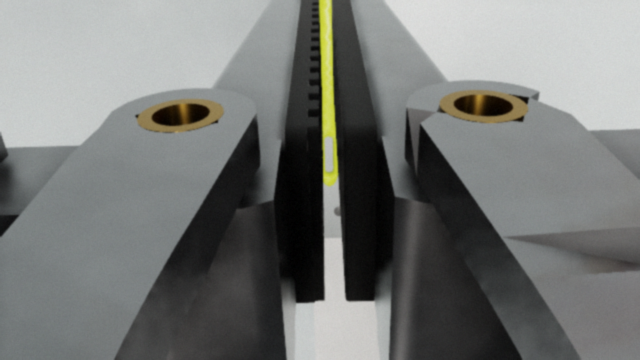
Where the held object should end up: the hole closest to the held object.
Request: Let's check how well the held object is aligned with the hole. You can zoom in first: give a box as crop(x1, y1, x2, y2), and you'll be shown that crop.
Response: crop(220, 80, 430, 290)
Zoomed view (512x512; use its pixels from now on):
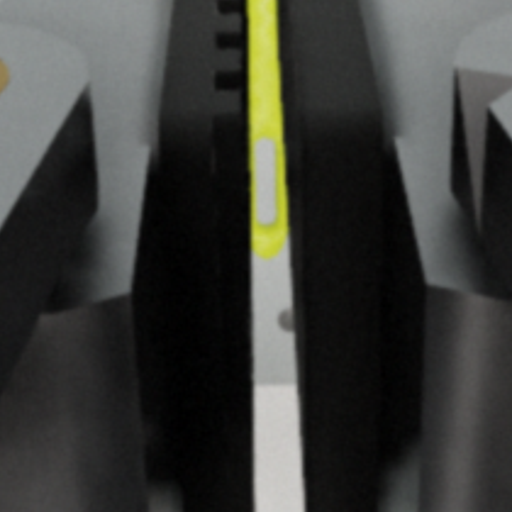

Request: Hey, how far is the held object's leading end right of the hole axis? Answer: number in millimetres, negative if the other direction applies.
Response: -3.9

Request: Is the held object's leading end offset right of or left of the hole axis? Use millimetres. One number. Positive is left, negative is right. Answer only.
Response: 3.9

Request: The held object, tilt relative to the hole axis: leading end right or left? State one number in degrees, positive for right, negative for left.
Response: 0
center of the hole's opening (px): (310, 319)
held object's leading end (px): (266, 257)
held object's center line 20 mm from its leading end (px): (262, 46)
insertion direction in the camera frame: [0.02, 0.88, 0.48]
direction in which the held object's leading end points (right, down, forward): [0.03, 0.87, 0.49]
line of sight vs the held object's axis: 60°
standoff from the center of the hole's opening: 6.8 mm
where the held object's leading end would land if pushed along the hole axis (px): (268, 322)
